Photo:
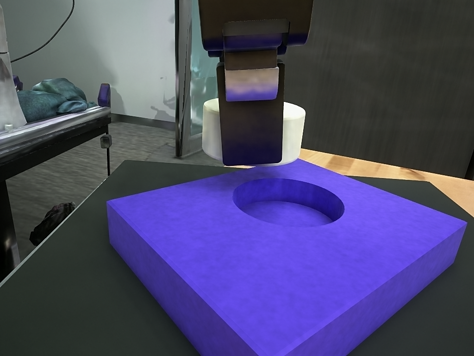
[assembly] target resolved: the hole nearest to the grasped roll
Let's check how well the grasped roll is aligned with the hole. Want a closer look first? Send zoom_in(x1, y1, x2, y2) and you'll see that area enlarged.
zoom_in(130, 50, 390, 310)
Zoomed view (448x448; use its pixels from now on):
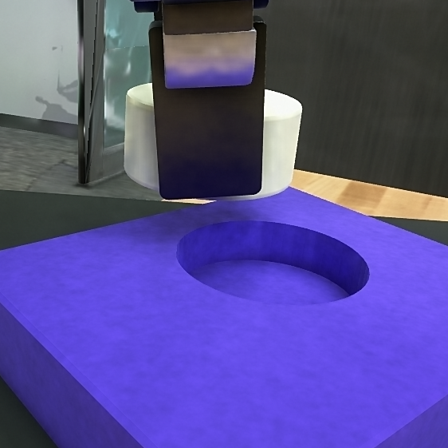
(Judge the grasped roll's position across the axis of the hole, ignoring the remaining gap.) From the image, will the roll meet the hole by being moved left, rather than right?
No
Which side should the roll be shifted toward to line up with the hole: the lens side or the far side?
the lens side
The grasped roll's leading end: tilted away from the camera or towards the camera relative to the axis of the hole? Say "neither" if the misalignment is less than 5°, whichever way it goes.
neither
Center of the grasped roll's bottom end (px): (207, 172)
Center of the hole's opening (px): (271, 256)
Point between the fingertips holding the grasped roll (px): (200, 151)
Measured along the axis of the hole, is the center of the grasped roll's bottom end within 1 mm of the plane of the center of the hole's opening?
No
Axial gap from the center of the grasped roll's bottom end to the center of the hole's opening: 14 mm
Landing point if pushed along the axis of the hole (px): (203, 222)
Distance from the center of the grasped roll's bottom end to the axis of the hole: 25 mm
